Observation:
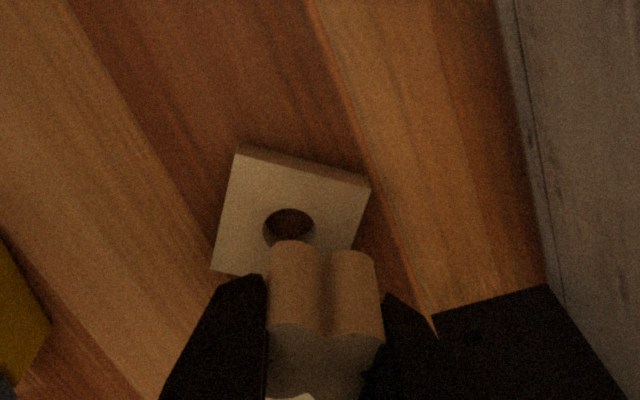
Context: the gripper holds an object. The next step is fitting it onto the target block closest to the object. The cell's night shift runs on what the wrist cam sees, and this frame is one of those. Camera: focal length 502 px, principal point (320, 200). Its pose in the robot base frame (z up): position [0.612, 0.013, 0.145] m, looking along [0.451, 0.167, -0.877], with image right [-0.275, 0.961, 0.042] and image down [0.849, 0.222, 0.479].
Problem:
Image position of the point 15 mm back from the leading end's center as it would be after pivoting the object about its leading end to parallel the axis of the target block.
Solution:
(317, 323)
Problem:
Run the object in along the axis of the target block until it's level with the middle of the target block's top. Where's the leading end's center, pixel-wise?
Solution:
(311, 216)
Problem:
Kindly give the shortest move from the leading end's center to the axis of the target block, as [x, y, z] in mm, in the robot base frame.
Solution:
[7.5, -5.7, 0.0]
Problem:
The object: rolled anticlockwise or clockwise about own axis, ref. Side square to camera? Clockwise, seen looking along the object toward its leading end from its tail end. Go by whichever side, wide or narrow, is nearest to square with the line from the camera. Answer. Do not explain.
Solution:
Clockwise
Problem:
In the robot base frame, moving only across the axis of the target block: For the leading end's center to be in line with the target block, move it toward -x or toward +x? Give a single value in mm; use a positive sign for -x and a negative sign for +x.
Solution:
-7
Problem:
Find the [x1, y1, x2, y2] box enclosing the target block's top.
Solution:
[207, 153, 374, 297]
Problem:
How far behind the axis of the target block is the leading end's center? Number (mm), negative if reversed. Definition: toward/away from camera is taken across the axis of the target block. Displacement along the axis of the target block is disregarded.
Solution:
-6
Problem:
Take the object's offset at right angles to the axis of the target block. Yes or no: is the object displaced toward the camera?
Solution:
Yes
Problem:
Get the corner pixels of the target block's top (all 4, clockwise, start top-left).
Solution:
(234, 153), (374, 187), (333, 297), (207, 273)
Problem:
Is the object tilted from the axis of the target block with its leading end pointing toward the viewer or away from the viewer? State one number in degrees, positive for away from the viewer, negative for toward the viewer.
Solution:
-5
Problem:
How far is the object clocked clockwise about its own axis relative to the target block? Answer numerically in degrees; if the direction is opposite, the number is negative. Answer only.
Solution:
-3
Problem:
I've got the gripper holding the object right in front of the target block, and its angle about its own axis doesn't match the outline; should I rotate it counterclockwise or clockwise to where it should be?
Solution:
Rotate it 3° clockwise.
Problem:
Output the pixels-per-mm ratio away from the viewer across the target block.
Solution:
2.7
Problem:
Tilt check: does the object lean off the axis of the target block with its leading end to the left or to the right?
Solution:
Right
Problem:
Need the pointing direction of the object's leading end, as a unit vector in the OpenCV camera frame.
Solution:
[-0.01, -0.55, 0.84]
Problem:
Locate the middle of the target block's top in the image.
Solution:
(288, 231)
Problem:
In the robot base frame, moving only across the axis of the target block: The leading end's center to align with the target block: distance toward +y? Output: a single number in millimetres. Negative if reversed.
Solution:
-6
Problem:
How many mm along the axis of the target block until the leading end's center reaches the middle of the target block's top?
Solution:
33 mm
